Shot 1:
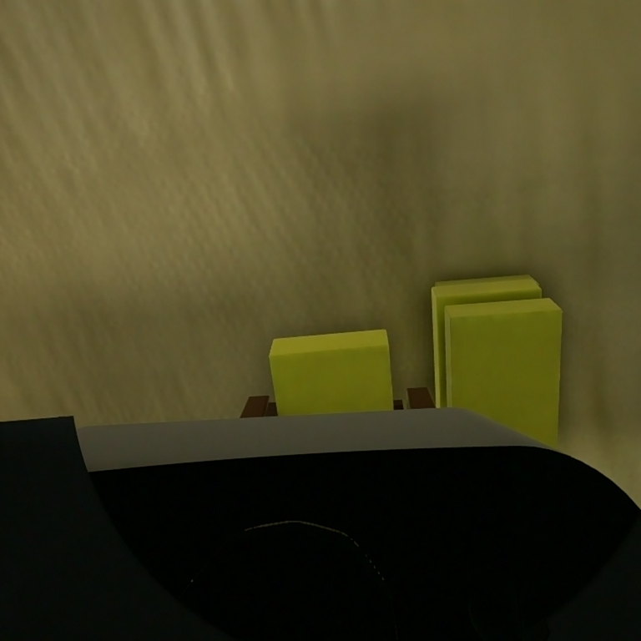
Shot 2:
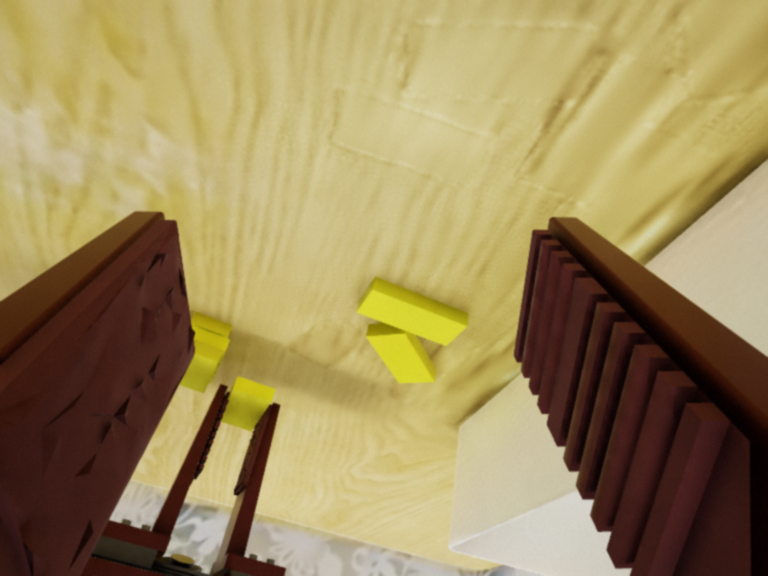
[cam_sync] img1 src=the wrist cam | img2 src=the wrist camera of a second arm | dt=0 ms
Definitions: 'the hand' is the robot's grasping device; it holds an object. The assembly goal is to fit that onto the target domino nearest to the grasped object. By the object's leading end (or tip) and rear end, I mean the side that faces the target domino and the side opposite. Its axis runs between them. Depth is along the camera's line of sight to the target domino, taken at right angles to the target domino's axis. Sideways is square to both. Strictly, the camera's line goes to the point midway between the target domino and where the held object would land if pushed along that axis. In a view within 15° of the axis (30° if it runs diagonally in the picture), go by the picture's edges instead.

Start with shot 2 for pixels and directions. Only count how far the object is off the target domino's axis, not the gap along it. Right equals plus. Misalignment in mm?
31.6 mm

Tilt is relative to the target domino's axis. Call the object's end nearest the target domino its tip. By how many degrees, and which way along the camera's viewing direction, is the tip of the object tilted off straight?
2.0° away from the camera

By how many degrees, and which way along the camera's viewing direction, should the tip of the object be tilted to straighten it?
2.0° toward the camera

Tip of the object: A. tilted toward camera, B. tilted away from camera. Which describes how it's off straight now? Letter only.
B

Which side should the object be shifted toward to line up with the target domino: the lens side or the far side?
the lens side

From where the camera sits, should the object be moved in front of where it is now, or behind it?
in front

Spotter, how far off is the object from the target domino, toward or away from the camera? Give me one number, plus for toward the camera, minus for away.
-1.5 mm
